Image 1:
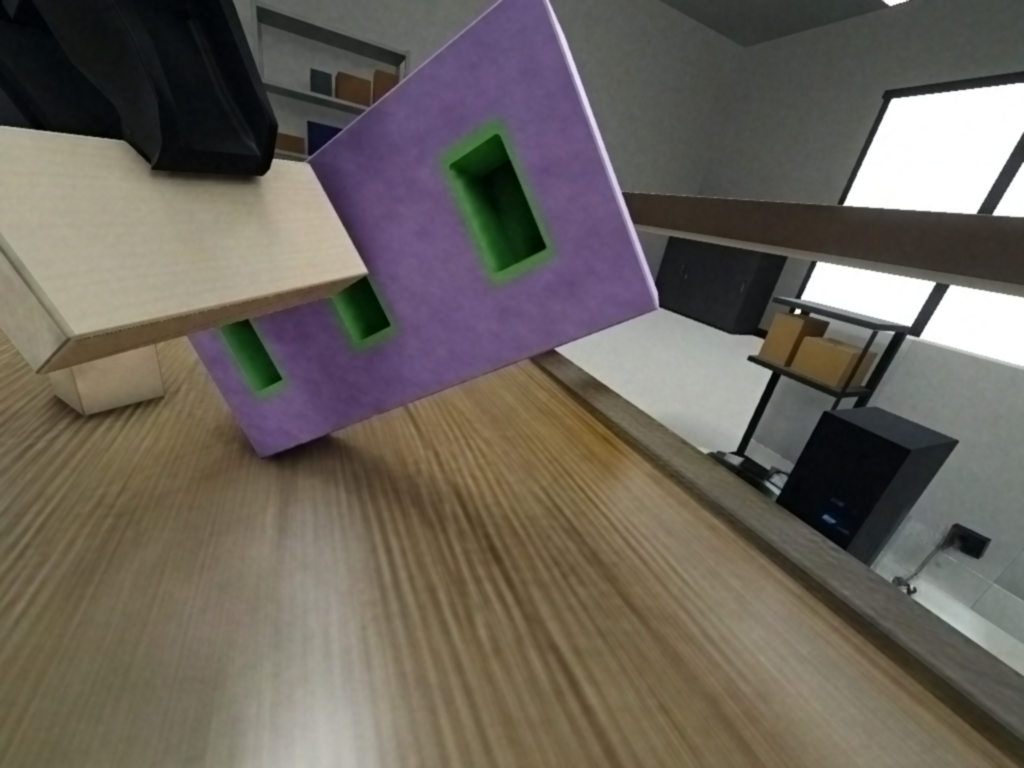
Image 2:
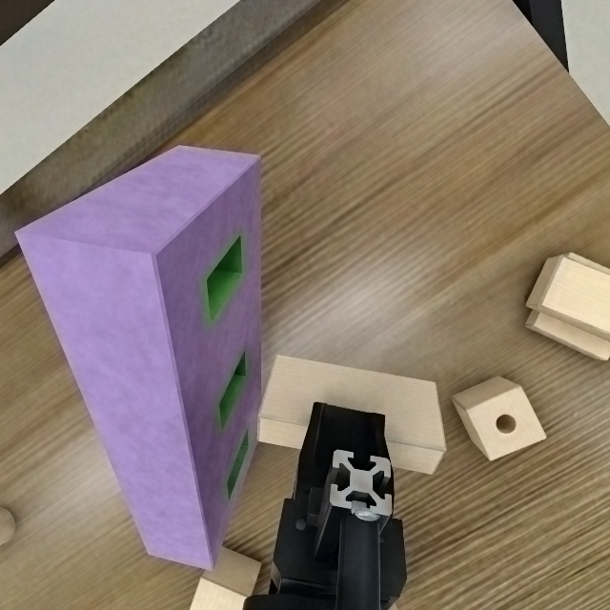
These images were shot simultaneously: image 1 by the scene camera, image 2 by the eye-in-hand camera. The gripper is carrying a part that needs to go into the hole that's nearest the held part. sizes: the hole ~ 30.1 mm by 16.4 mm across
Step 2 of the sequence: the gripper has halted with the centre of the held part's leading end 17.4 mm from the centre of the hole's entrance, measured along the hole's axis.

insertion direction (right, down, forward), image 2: [-0.98, -0.17, 0.12]
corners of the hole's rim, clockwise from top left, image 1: (310, 257), (345, 234), (391, 325), (355, 343)
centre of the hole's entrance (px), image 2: (233, 389)

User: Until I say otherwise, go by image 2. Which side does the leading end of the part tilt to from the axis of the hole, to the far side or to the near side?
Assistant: near side

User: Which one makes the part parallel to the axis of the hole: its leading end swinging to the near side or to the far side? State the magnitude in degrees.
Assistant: far side, 4°
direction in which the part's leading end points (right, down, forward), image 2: [-0.98, -0.17, 0.05]

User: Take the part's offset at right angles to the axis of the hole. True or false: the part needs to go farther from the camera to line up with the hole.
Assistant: True

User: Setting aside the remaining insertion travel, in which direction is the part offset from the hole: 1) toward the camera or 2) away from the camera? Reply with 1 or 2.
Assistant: 1
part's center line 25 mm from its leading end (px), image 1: (233, 239)
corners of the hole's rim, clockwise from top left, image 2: (244, 350), (245, 376), (221, 431), (219, 404)
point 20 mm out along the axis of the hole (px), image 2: (280, 398)
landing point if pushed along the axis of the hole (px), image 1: (365, 233)
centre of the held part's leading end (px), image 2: (266, 395)
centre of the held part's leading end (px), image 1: (322, 232)
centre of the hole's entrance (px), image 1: (350, 291)
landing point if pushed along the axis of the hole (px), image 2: (220, 386)
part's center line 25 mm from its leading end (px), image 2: (334, 408)
